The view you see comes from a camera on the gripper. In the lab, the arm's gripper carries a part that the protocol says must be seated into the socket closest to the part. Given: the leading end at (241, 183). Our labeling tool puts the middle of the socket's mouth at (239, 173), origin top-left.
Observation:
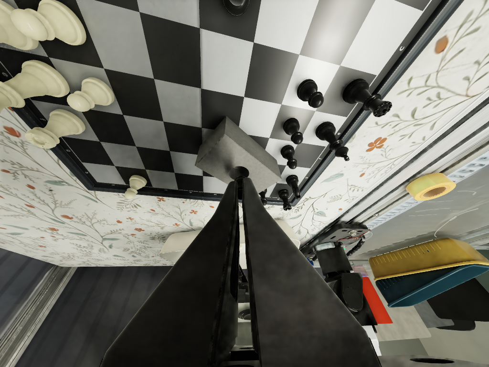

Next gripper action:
Swing the part's back end 28 degrees further from the camera, pivoting on its leading end. Shift the part 0.2 cm to the left. Then slide it straight in.
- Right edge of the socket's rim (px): (249, 173)
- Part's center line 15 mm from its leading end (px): (241, 191)
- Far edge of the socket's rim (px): (239, 180)
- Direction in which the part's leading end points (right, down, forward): [-0.01, -0.36, 0.93]
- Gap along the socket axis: 1.0 cm
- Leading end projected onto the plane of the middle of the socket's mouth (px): (241, 174)
